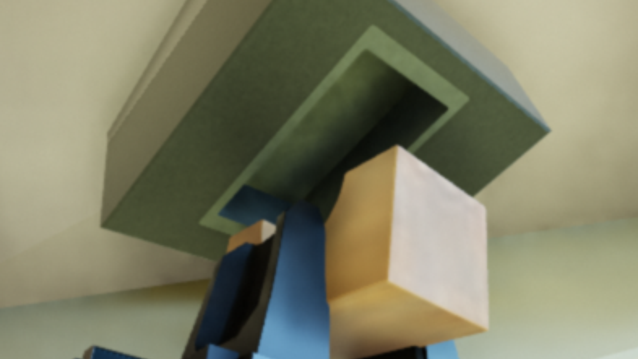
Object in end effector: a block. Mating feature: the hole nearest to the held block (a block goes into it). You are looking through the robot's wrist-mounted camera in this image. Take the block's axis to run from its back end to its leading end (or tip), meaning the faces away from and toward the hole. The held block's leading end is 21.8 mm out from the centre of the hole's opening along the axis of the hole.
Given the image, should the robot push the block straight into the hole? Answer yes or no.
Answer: No. Tilt the block's back end 19° to the right and 8° nearer to the camera, pivoting on its leading end. Then push it straight in.
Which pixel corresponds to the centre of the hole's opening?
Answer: [330, 162]
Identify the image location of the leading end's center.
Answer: [348, 222]
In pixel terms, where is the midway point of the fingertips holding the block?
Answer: [341, 257]
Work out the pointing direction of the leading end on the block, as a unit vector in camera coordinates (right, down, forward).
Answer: [0.06, -0.86, 0.50]
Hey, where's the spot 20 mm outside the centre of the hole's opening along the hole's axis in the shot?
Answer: [346, 217]
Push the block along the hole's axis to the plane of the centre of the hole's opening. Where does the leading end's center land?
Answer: [331, 162]
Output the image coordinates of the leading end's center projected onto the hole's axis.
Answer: [347, 222]
